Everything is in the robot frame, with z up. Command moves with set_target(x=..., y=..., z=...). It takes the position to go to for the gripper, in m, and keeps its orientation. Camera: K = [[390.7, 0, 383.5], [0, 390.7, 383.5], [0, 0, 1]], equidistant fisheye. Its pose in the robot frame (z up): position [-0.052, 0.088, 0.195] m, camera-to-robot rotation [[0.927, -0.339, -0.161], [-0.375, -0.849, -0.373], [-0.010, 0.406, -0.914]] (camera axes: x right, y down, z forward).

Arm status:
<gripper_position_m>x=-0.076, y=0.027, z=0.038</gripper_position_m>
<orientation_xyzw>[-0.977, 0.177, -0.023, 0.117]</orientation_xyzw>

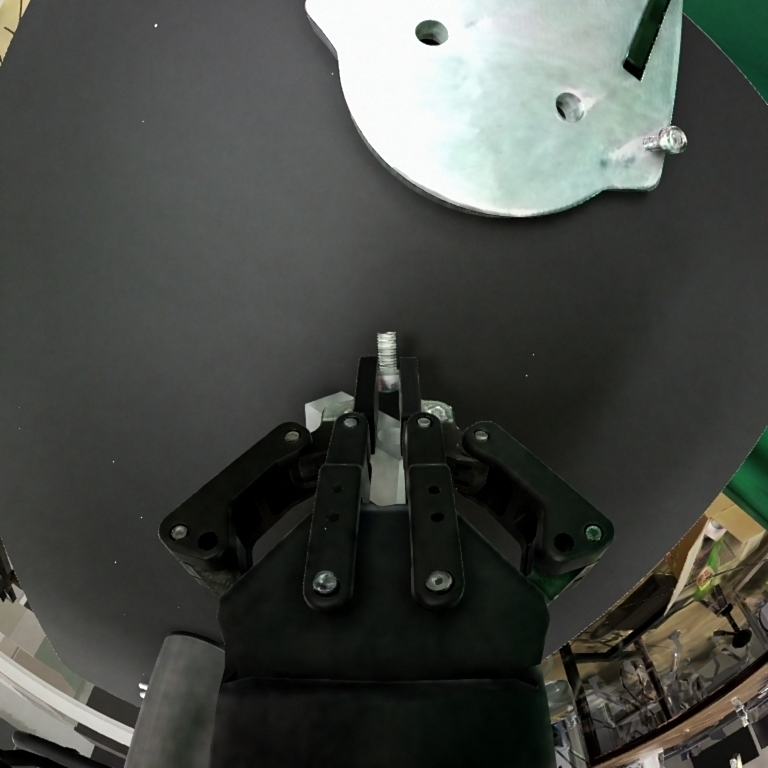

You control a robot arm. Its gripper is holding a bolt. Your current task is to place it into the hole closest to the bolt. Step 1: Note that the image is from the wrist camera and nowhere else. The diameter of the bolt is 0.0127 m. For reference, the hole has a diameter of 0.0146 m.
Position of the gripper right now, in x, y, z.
x=-0.076, y=0.027, z=0.038
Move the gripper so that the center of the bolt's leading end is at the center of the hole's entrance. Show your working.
Now at x=-0.076, y=0.027, z=0.038
Move by x=-0.006, y=-0.021, z=0.002
x: -0.076 - 0.006 = -0.082
y: 0.027 - 0.021 = 0.006
z: 0.038 + 0.002 = 0.040
Answer: set_target(x=-0.082, y=0.006, z=0.040)
